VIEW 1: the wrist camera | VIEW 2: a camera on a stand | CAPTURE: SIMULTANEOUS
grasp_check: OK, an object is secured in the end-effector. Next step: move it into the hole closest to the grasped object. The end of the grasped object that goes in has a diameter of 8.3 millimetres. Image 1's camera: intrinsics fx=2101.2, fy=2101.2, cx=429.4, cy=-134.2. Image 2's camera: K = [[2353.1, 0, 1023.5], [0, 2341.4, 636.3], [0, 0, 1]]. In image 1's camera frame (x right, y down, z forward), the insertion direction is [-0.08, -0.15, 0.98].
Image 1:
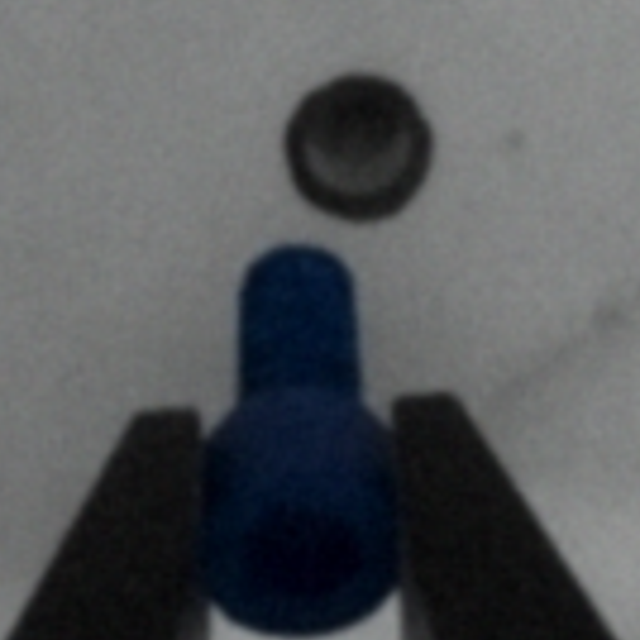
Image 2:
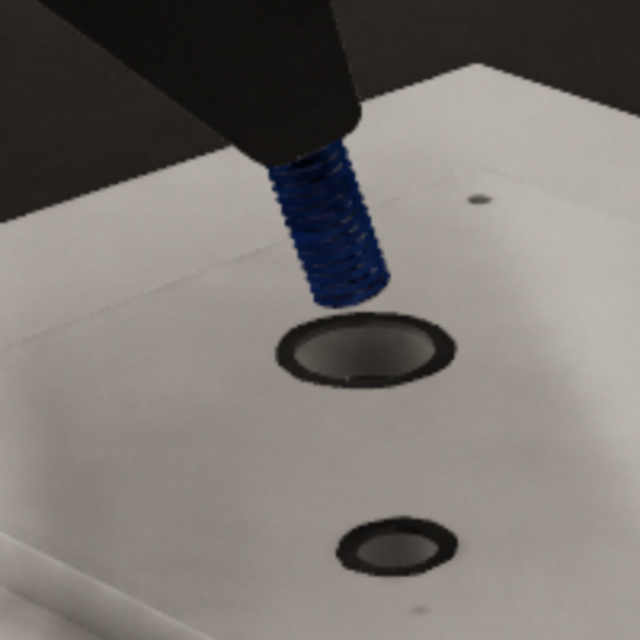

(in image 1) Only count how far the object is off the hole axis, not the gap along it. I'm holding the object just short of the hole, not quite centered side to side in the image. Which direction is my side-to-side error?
Leftward.
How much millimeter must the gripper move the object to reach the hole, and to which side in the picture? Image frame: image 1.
6.0 mm to the right
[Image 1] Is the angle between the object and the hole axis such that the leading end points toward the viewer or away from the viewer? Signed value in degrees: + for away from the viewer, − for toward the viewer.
-12.6
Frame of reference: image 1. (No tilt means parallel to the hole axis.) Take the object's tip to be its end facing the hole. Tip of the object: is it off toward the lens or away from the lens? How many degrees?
Toward the lens, 12.6°
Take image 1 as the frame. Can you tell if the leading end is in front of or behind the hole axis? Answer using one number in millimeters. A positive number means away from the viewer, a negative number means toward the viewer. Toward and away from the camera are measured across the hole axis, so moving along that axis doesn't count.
+1.3
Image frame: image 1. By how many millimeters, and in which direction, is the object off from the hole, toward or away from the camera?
1.3 mm away from the camera
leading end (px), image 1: (296, 288)
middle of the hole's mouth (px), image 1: (358, 149)
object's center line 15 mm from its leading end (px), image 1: (300, 415)
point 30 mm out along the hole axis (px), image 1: (378, 269)
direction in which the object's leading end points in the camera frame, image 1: [-0.08, -0.37, 0.93]
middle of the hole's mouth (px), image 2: (397, 546)
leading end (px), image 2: (353, 290)
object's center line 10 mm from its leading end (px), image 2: (324, 204)
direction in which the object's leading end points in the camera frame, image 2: [0.13, 0.79, 0.60]
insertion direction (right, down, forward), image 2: [-0.08, 0.84, 0.54]
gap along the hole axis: 28.2 mm
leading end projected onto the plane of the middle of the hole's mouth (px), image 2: (372, 522)
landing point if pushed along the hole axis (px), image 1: (290, 172)
